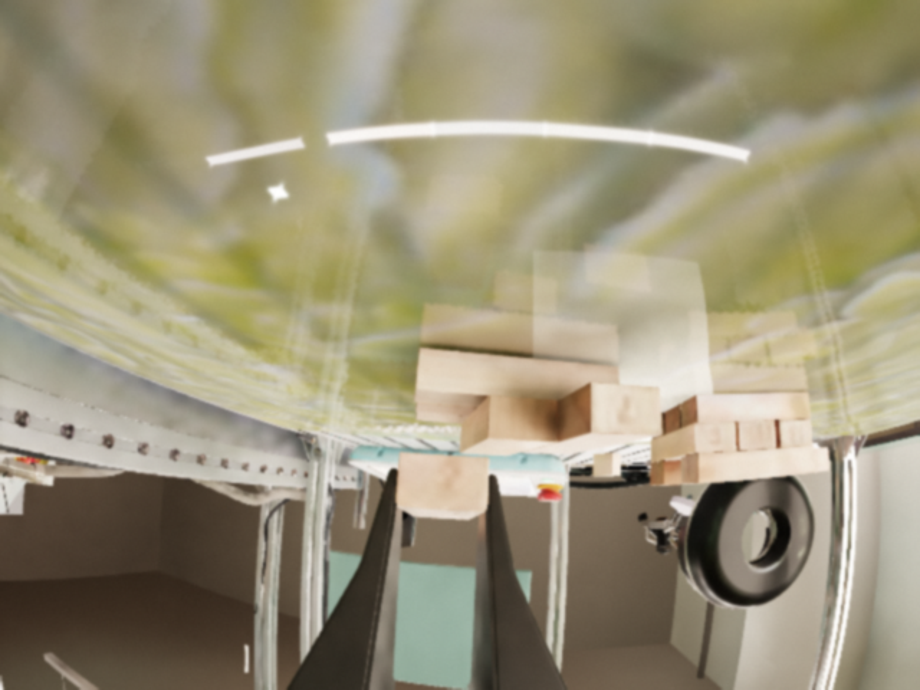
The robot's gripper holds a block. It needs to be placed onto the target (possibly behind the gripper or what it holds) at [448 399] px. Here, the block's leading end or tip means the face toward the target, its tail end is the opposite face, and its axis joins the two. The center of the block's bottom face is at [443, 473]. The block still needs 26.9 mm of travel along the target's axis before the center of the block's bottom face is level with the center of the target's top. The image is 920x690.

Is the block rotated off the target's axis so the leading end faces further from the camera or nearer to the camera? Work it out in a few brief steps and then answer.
If it were straight, the block would be seen about 89° from end-on
It's seen about 82° from end-on
Its tail end leans 89 - 82 = 7° nearer to the camera, so its leading end points further from the camera
Answer: Further

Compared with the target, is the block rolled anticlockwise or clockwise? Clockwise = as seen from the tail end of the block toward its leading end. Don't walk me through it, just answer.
Anticlockwise

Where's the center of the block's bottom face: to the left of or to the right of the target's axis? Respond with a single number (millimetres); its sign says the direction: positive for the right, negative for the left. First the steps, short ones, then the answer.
Leading end at [443, 473], target at [448, 399]
Gap along the axis ≈ 26.9 mm
Pushed straight on, it lands at [448, 399]
Its miss has a component of 0.1 px to the right
Scale that way ≈ 2.77 px/mm
Offset = 0.1 / 2.77 = 0.0 mm
Answer: 0.0

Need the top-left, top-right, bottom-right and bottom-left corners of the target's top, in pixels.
[414, 388], [489, 395], [476, 407], [412, 402]

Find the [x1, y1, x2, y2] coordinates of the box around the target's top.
[412, 388, 489, 407]

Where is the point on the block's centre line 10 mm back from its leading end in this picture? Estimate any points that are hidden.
[441, 501]

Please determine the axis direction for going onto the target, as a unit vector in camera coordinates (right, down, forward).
[0.06, -0.95, 0.32]

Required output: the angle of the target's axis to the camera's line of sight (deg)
79°

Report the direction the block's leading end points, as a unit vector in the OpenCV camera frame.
[0.05, -0.90, 0.42]

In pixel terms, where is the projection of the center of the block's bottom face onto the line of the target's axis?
[443, 473]
